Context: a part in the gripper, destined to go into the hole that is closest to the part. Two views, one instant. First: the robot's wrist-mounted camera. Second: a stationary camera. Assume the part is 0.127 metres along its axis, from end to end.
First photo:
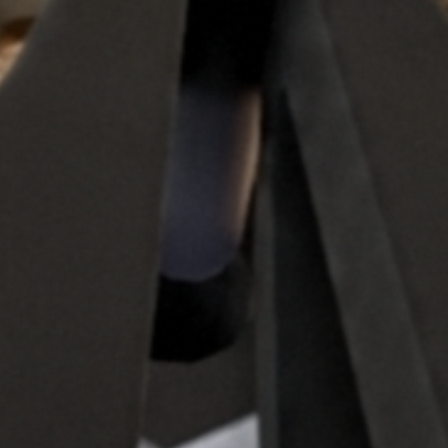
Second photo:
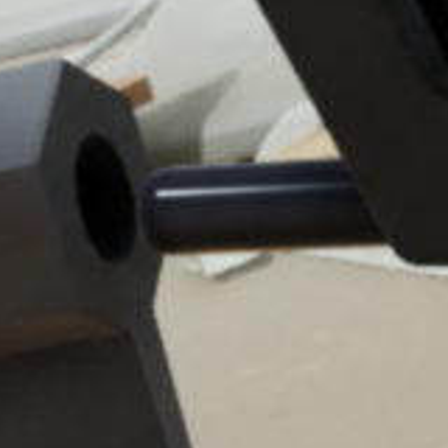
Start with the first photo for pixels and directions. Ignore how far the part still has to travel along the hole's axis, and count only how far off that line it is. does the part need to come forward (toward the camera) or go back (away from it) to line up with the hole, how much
forward, 1.8 mm
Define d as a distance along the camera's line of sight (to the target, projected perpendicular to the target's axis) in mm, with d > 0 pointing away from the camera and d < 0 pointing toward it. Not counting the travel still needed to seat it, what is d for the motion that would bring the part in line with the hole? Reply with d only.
-1.8
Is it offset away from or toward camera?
Away
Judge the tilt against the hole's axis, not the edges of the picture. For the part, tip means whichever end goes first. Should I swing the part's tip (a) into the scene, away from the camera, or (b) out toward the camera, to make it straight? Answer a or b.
a
